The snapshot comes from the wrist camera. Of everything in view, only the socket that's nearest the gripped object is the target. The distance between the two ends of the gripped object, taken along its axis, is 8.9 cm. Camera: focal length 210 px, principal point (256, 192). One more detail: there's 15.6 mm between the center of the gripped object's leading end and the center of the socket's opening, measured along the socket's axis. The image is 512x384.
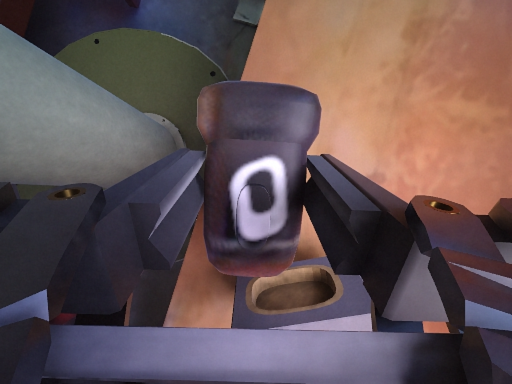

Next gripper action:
Swing the gripped object's back end 16 degrees to the left and 9 degrees nearer to the camera, pivoting on its leading end. Shift the gripped object 20 mm to the right and 3 mm nearer to the camera. Then push it straight in.
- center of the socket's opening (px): (292, 287)
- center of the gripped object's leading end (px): (249, 269)
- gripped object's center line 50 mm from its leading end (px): (255, 175)
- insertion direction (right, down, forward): [0.21, 0.91, 0.36]
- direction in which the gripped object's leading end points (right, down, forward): [-0.06, 0.98, 0.19]
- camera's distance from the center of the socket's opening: 12.7 cm
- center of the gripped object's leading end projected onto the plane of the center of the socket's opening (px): (255, 291)
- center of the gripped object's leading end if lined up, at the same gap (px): (287, 264)
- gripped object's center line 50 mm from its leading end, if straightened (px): (225, 182)
